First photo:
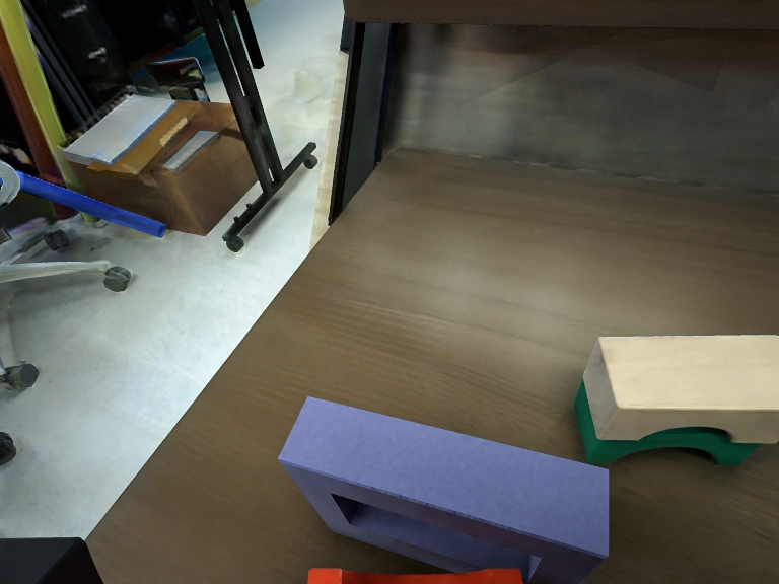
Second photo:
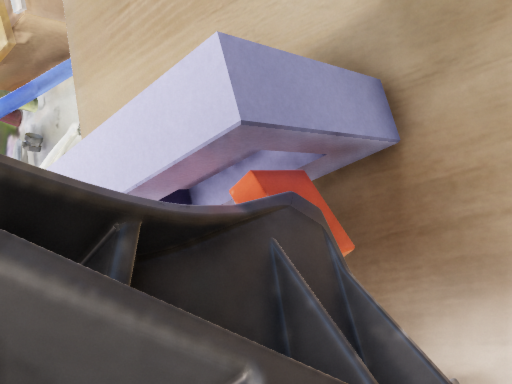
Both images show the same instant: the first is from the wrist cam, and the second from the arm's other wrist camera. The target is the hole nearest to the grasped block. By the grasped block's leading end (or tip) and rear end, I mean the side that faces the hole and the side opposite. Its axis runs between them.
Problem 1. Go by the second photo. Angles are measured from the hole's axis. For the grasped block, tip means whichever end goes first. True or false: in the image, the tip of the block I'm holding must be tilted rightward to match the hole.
True
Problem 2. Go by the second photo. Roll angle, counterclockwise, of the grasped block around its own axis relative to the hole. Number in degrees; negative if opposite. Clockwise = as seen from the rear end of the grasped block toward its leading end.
-6
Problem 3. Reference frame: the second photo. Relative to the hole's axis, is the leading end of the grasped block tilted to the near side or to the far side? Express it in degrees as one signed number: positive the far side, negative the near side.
8
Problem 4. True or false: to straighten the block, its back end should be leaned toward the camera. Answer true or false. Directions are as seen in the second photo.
false
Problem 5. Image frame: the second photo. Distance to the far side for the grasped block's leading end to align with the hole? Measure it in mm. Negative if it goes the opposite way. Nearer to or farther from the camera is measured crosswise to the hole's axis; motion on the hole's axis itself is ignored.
0
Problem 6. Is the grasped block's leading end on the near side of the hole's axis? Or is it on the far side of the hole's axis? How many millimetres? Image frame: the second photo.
0 mm
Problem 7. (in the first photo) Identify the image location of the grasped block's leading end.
(413, 572)
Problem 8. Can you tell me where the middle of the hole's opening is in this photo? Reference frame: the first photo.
(431, 538)
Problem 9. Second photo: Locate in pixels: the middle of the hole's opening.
(217, 189)
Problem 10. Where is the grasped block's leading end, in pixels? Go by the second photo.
(215, 226)
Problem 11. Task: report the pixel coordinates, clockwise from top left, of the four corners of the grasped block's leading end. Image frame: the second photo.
(129, 283), (250, 168), (303, 168), (189, 268)
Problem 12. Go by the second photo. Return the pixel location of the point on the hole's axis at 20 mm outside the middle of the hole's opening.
(232, 250)
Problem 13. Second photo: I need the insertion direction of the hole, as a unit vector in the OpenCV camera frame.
[-0.25, -0.95, 0.21]
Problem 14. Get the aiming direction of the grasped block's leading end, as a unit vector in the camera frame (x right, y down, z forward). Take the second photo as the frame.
[-0.51, -0.81, 0.31]
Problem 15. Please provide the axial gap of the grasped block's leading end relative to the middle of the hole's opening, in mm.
11
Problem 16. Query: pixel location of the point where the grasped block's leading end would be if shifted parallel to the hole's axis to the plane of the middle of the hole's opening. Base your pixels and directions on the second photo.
(206, 192)
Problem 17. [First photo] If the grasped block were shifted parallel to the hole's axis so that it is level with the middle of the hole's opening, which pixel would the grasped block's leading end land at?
(422, 534)
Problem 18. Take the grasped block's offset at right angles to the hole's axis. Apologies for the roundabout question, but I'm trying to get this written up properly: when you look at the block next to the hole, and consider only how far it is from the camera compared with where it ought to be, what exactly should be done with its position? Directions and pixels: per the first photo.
Move it farther from the camera
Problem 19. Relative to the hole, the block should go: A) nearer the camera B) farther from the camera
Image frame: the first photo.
B
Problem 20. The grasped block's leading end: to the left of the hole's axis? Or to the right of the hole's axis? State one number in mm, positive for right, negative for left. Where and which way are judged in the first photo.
-3
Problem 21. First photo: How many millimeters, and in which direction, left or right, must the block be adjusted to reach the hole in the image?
3 mm, right
